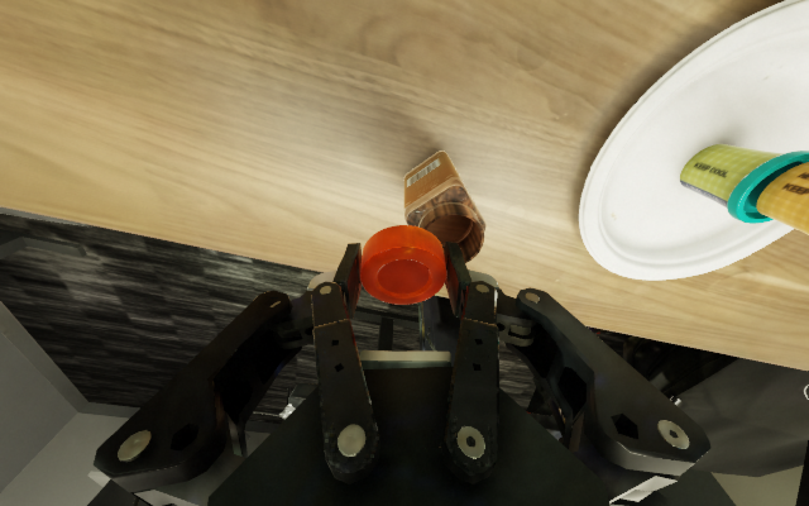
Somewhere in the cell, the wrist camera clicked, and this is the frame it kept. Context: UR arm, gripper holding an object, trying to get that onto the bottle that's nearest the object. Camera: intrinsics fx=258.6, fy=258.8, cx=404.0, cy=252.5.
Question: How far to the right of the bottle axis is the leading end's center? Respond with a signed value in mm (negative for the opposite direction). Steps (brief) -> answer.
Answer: Leading end at (403, 257), bottle at (451, 241)
Gap along the axis ≈ 10.4 mm
Pushed straight on, it lands at (403, 246)
Its miss has a component of 48.6 px to the left
Scale that way ≈ 1.74 px/mm
Offset = 48.6 / 1.74 = 27.9 mm
So: -27.9
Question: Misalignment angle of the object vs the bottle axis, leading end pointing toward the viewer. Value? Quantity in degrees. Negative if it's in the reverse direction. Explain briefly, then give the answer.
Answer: If it were straight, the object would be seen about 36° from end-on
It's seen about 44° from end-on
Its tail end leans 44 - 36 = 8° away from the viewer, so its leading end points toward the viewer
So: 8
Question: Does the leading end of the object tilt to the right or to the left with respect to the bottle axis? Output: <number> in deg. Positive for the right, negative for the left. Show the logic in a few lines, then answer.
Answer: Leading end at (403, 257)
10 mm back along its center line: (403, 270)
If it were straight, that would be at (402, 268)
The difference has a component of 0.1 px to the right
At about 1.92 px/mm, that's 0.1 / 1.92 = 0.1 mm
Its tail end leans asin(0.1 / 10) = 1° that way, so its leading end points to the left
So: -1
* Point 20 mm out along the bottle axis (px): (457, 262)
